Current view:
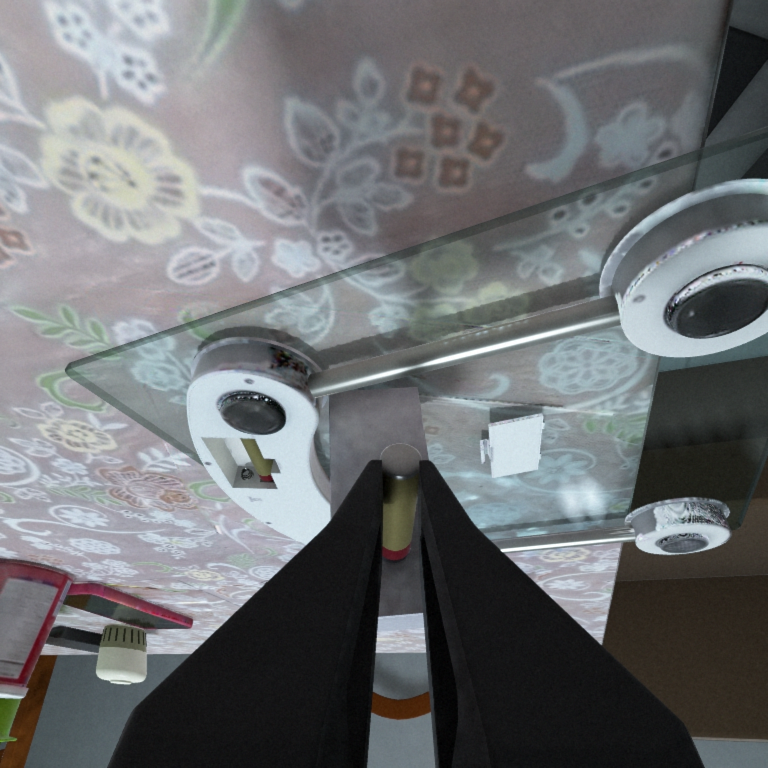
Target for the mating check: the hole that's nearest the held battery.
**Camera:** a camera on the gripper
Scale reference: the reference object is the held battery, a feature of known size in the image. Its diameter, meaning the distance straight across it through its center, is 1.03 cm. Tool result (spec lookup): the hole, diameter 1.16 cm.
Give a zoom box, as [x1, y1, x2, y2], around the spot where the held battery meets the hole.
[330, 460, 470, 600]
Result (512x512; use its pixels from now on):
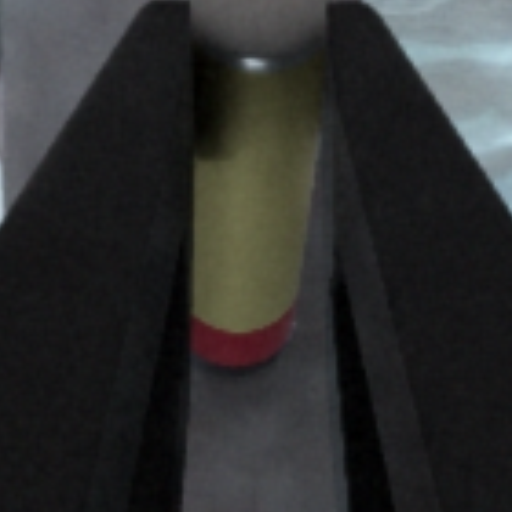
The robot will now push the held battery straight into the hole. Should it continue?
Not yet. Swing the held battery's tail end 8.7° nearer to the camera, pivoting on its leading end. Move the held battery 2.3 mm further from the camera. Then guide it straight in.
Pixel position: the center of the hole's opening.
(229, 309)
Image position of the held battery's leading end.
(233, 318)
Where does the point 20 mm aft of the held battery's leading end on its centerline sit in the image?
(243, 191)
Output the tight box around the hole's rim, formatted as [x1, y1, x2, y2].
[163, 244, 295, 377]
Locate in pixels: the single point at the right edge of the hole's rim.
(296, 316)
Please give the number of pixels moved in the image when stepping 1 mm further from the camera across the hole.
11.5
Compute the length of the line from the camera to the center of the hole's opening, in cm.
15.8 cm
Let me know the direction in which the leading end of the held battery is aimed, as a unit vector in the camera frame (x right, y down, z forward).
[-0.03, 0.72, 0.69]
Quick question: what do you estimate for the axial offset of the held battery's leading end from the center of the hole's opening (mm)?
4.4
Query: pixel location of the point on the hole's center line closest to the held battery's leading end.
(230, 291)
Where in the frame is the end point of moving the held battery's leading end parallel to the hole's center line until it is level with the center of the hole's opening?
(231, 336)
